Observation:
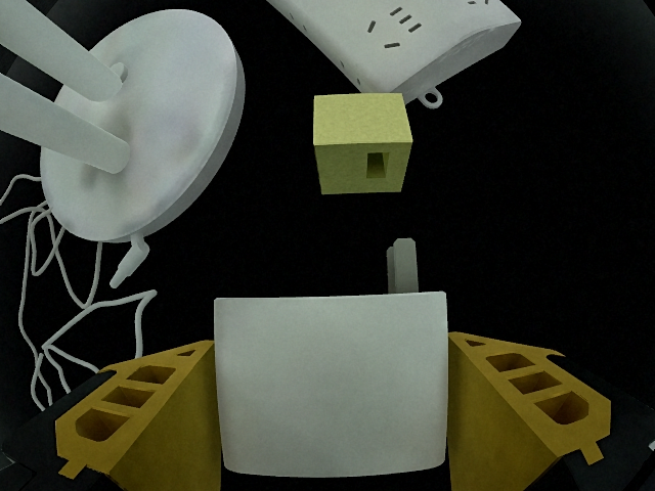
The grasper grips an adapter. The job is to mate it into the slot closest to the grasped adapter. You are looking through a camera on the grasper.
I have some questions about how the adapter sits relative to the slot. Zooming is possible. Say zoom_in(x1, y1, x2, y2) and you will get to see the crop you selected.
zoom_in(270, 60, 600, 390)
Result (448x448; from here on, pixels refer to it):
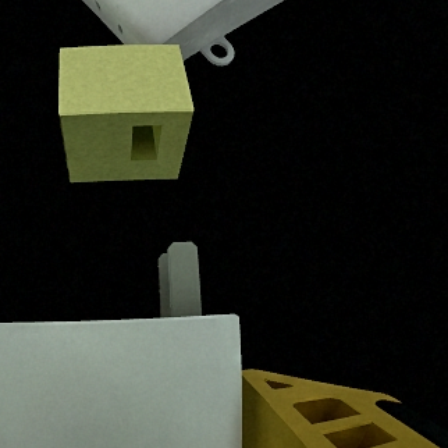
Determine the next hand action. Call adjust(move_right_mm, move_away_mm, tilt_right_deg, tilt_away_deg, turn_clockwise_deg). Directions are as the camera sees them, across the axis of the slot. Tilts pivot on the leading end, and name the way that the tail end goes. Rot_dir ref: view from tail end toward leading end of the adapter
adjust(-4.4, 0.4, 2, -12, -3)
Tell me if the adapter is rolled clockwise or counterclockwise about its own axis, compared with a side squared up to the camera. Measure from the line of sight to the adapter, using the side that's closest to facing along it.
Clockwise
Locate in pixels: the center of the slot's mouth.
[145, 143]
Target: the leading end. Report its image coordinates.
[175, 248]
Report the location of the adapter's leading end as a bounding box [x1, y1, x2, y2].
[157, 241, 196, 254]
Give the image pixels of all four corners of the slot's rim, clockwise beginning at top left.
[132, 126], [162, 125], [156, 159], [130, 160]
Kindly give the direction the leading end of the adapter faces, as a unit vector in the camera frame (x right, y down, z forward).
[-0.03, -0.98, 0.19]
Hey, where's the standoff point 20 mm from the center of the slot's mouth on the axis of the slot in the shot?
[152, 210]
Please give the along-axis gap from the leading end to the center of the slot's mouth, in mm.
30 mm
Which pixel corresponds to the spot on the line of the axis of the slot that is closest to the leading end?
[156, 251]
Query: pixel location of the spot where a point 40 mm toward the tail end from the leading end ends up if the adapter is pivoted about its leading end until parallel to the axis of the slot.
[189, 428]
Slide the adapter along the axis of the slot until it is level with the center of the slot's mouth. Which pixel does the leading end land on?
[162, 141]
